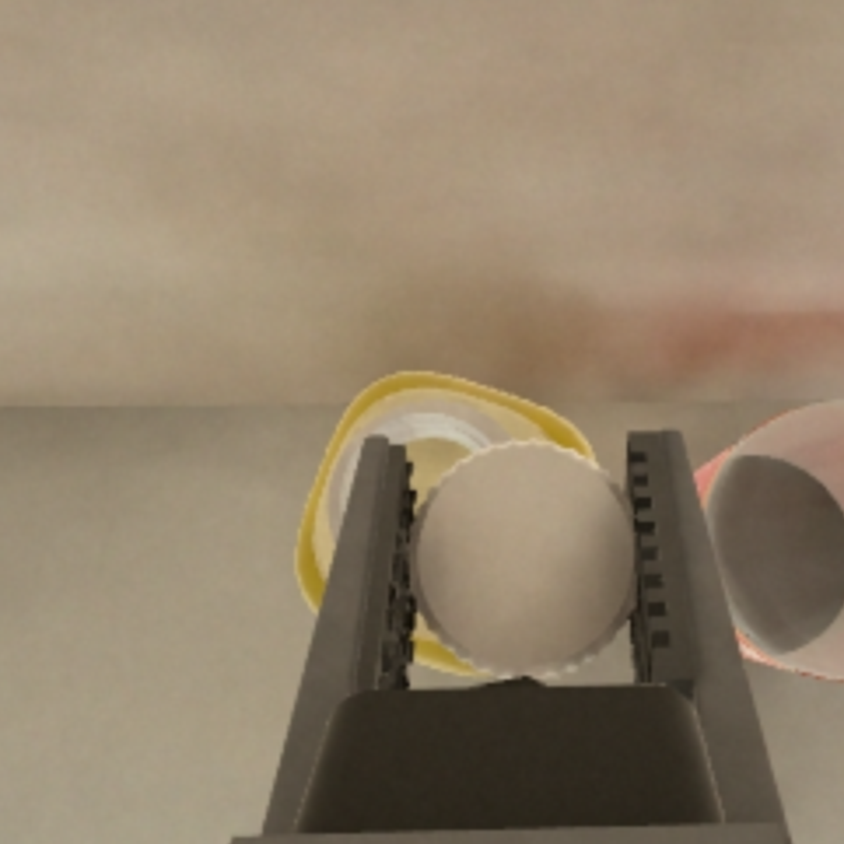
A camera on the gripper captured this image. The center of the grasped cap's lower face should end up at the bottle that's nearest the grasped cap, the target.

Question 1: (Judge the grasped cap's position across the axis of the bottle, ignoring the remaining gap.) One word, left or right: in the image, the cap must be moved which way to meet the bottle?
left
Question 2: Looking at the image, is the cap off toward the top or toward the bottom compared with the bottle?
It's off toward the bottom of the image.
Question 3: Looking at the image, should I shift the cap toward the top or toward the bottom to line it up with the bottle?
Shift it toward the top of the image.
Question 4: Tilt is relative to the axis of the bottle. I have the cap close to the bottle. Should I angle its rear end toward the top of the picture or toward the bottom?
Bottom
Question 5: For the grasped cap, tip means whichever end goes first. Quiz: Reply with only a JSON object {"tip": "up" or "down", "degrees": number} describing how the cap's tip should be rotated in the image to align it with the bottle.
{"tip": "up", "degrees": 5}
